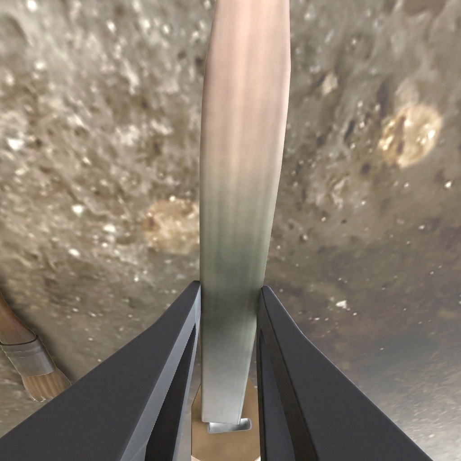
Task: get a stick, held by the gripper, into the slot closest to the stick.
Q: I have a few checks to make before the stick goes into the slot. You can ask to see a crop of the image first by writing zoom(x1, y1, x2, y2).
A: zoom(130, 311, 280, 461)
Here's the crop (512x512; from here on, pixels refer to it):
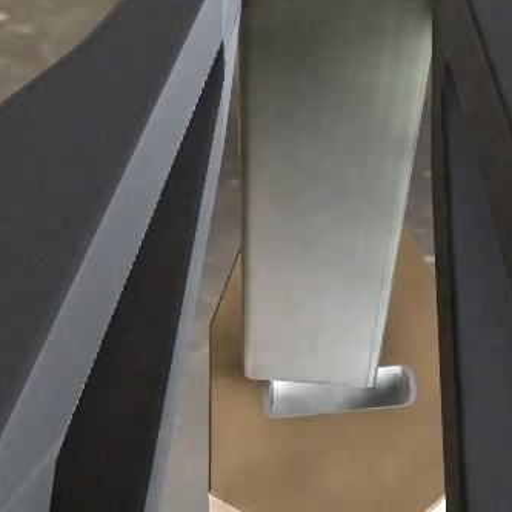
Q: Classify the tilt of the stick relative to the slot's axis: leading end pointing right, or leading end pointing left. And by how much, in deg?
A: Left, 1°
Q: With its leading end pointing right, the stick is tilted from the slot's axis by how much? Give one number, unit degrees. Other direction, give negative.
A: -1
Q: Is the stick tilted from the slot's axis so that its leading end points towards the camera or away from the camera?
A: Away
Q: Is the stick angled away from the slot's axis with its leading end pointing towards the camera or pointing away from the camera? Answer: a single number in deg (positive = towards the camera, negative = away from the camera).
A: -4
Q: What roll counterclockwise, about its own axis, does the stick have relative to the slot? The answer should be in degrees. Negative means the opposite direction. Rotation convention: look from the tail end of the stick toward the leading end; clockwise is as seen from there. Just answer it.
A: -9
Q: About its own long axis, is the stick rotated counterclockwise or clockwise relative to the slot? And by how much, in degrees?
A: Clockwise, 9°
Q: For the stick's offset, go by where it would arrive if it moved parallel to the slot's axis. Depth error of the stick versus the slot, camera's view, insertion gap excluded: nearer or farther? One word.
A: farther
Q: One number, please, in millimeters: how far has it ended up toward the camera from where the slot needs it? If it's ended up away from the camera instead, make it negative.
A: -1.8 mm
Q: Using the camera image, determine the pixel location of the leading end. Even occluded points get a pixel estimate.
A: (309, 372)
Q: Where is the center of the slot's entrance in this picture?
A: (339, 390)
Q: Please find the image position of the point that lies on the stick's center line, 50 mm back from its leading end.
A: (320, 222)
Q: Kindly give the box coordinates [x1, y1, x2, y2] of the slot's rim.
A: [267, 365, 412, 417]
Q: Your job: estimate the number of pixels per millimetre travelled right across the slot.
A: 5.9
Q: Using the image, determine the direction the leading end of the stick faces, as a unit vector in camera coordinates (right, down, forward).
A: [-0.05, 0.80, 0.60]
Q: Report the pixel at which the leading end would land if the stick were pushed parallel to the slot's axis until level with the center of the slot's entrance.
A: (309, 376)
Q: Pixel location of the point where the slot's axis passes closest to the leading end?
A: (340, 387)
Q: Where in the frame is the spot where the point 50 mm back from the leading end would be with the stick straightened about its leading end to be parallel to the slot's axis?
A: (318, 201)
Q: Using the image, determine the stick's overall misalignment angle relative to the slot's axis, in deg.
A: 4°
